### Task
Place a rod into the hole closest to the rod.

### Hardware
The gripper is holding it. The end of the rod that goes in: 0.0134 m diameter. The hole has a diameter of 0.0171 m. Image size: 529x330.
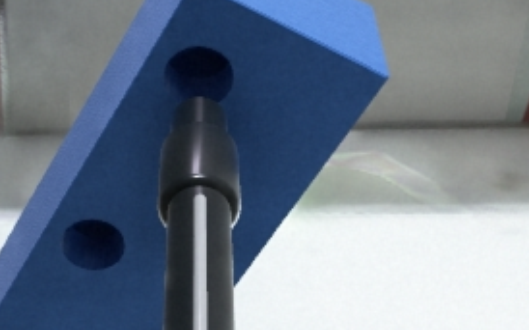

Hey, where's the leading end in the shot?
(199, 118)
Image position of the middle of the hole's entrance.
(198, 77)
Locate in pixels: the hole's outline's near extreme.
(198, 46)
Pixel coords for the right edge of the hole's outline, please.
(234, 77)
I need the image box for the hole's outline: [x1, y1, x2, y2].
[163, 46, 233, 107]
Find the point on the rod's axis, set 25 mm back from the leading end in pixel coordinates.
(199, 174)
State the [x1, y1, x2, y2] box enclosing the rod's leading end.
[171, 93, 227, 142]
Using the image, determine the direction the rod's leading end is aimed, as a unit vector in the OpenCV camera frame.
[0.00, -0.56, 0.83]
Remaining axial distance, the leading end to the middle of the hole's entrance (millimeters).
8.5 mm
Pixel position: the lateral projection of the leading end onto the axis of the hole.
(198, 95)
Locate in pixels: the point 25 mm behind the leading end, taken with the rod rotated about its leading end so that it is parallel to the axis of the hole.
(199, 177)
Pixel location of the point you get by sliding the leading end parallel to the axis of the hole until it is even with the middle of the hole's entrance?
(199, 100)
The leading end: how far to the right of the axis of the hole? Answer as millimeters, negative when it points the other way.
0.2
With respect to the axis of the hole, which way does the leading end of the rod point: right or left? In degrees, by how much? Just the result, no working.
0°
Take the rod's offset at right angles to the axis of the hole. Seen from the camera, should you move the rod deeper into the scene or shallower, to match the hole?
Shallower
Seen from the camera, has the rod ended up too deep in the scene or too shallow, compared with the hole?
Too deep
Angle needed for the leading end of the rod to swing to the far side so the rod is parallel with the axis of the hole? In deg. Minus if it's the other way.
-2
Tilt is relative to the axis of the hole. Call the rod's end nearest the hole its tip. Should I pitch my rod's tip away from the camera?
No.
